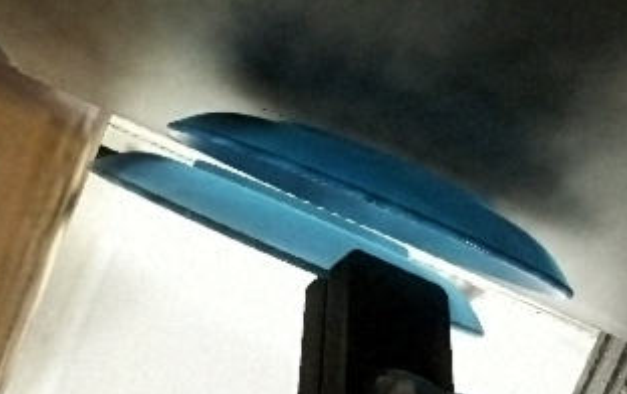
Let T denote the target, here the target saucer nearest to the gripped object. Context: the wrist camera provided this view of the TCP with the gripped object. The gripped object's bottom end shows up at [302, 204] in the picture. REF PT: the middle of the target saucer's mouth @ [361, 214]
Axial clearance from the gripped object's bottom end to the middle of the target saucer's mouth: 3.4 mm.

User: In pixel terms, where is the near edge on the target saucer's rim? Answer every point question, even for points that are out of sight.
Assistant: [376, 203]

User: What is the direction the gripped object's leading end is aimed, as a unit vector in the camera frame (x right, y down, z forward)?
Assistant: [0.39, -0.92, -0.03]

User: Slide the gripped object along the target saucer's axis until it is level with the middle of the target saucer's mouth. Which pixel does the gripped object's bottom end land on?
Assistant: [307, 191]

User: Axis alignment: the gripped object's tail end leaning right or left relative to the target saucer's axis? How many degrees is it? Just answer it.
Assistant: 0°

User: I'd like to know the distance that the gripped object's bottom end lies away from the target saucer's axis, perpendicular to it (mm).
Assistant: 14
